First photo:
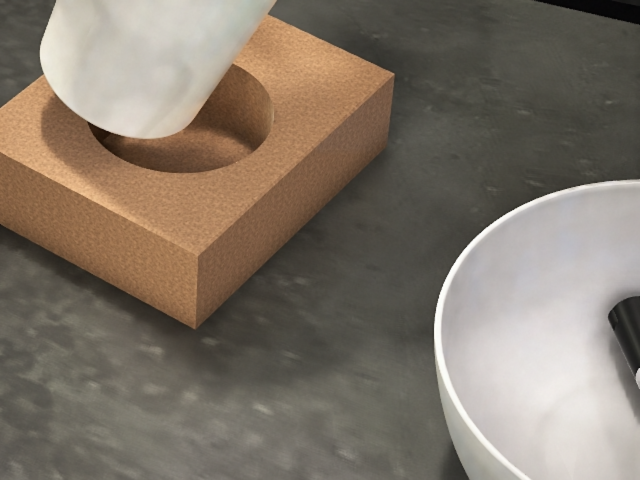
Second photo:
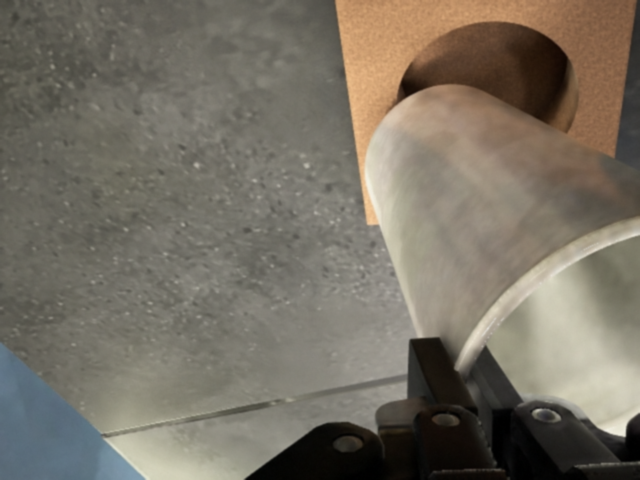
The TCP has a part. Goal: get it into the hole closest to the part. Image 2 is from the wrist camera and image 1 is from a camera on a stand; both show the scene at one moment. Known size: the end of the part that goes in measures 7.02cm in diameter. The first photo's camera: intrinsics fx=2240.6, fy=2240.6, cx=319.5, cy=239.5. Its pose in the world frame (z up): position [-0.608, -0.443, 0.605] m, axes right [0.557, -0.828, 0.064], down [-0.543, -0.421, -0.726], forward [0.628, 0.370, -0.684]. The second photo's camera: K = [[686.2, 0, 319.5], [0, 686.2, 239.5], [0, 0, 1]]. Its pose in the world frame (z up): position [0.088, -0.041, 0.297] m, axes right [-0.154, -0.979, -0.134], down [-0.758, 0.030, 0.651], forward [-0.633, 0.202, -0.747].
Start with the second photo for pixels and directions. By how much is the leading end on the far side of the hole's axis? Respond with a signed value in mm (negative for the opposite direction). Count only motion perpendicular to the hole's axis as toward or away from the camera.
+14.6

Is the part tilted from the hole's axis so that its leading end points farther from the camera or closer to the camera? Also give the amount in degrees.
11° farther

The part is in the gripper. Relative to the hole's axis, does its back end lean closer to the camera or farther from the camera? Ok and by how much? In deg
11° closer

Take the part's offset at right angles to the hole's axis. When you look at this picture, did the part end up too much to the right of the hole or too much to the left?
left

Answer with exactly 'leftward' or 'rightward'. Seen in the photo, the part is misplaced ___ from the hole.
leftward

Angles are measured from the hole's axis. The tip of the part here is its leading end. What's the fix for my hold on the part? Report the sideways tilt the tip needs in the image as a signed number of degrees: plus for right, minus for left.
18°
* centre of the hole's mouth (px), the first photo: [180, 110]
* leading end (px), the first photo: [118, 79]
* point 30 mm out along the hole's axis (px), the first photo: [181, 50]
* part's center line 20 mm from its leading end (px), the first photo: [137, 42]
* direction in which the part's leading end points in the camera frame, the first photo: [-0.42, 0.64, 0.64]
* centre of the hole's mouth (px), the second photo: [485, 106]
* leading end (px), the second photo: [440, 160]
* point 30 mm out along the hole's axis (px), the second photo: [488, 146]
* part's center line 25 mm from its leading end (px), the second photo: [460, 183]
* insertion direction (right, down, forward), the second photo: [0.13, -0.65, 0.75]
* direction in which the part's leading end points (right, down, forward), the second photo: [-0.16, -0.46, 0.87]
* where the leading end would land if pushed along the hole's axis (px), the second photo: [440, 139]
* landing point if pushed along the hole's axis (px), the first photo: [118, 110]

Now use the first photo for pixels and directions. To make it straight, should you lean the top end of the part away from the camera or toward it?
away

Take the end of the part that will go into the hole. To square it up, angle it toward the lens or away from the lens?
Toward the lens
